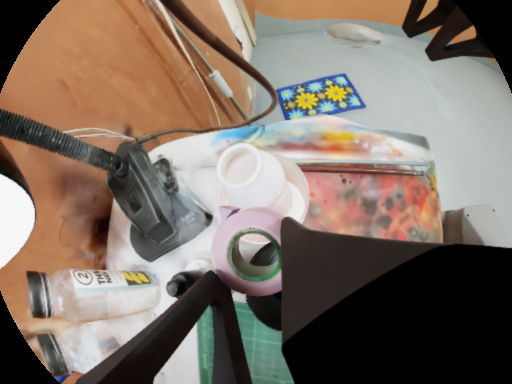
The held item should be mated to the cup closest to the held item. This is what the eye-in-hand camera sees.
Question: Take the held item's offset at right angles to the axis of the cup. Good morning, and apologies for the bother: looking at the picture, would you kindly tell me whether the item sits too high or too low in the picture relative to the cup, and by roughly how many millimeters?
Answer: Too high, by 26.3 mm
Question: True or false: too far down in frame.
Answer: False
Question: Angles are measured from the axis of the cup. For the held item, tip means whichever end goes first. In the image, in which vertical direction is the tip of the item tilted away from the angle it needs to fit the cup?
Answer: Up
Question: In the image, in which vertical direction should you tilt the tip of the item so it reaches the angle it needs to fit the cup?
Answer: Down
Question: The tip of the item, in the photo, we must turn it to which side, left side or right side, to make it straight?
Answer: right
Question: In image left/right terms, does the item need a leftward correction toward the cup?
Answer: No
